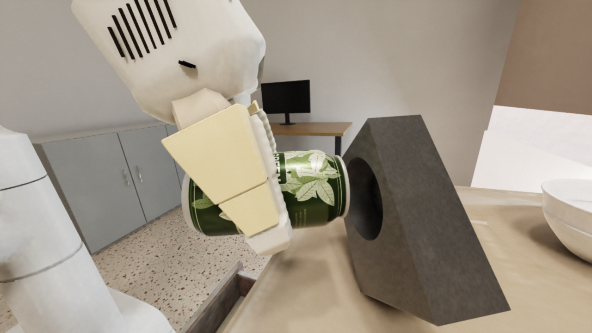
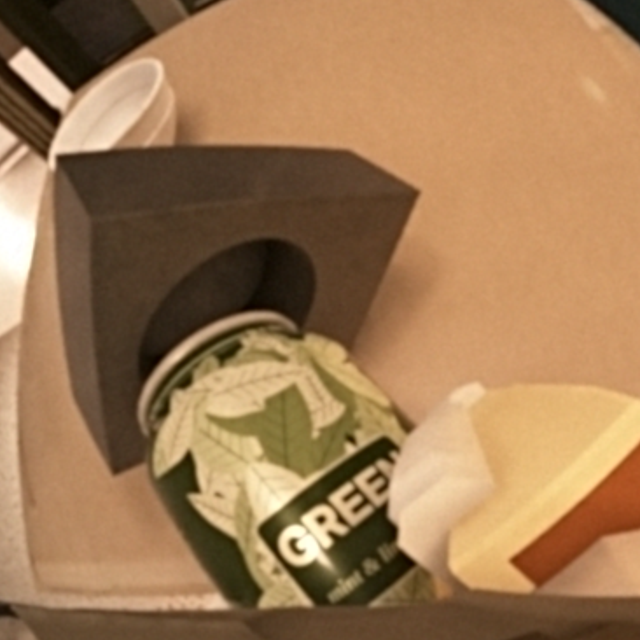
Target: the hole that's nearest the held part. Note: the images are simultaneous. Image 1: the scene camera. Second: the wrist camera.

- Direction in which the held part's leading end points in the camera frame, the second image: [-0.64, -0.63, 0.44]
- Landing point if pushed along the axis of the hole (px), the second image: [198, 353]
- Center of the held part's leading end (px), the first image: [339, 186]
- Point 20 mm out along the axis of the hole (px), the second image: [271, 373]
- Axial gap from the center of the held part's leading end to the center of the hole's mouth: 13.8 mm
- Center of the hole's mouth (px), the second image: [234, 332]
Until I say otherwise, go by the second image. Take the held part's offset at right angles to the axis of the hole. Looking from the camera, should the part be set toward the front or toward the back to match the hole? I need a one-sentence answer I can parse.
It should be set toward the back.
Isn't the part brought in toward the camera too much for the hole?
Yes
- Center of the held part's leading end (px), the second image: [222, 383]
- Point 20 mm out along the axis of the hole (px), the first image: [337, 200]
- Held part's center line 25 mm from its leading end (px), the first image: [311, 188]
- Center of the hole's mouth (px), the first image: [359, 197]
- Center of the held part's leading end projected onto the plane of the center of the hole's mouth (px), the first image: [354, 184]
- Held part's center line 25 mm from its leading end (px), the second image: [269, 448]
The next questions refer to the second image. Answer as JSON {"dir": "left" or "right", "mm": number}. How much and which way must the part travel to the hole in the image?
{"dir": "right", "mm": 13.2}
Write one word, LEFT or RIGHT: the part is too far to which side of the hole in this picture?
LEFT
